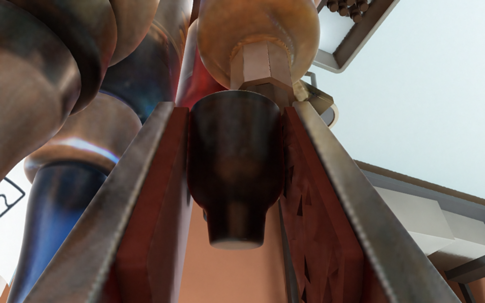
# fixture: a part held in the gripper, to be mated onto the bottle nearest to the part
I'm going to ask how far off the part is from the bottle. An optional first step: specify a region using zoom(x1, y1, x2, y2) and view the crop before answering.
zoom(90, 0, 390, 300)
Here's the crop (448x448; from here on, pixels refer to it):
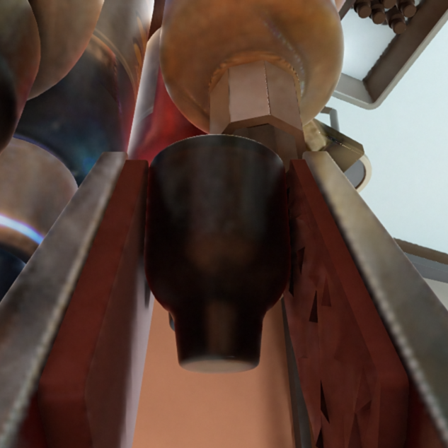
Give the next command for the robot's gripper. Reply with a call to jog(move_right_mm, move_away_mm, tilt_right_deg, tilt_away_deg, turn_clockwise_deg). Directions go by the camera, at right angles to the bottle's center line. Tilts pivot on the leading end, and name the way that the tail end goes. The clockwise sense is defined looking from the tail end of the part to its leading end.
jog(6.3, 0.9, 1, -14, 0)
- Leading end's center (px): (217, 174)
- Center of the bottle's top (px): (259, 155)
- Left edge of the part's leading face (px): (149, 176)
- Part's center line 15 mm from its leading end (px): (217, 272)
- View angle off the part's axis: 57°
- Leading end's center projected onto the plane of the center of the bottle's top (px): (217, 152)
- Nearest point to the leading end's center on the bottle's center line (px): (260, 176)
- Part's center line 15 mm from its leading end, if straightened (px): (217, 257)
